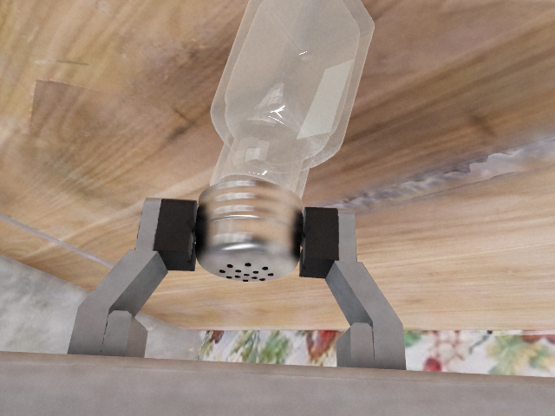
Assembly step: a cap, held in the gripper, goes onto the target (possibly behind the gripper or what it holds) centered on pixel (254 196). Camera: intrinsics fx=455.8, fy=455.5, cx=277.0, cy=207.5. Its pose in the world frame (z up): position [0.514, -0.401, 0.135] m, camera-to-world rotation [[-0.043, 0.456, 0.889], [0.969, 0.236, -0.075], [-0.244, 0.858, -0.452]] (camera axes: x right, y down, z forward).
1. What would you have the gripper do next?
Swing the cap's tail end 12° left, pivoting on its leading end. Move the cap 3.6 mm farther from the camera. Then guide it straight on.
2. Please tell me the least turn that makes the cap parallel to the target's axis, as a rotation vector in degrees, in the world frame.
[12, 0, 0]
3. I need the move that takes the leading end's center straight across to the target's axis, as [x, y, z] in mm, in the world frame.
[3.6, -0.4, 0.0]
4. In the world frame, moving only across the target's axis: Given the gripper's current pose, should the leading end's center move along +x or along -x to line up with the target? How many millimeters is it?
3.6 mm +x
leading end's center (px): (250, 206)
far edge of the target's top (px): (248, 215)
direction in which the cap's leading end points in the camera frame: [0.03, -0.89, 0.45]
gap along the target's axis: 5.4 mm
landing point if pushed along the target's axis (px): (255, 191)
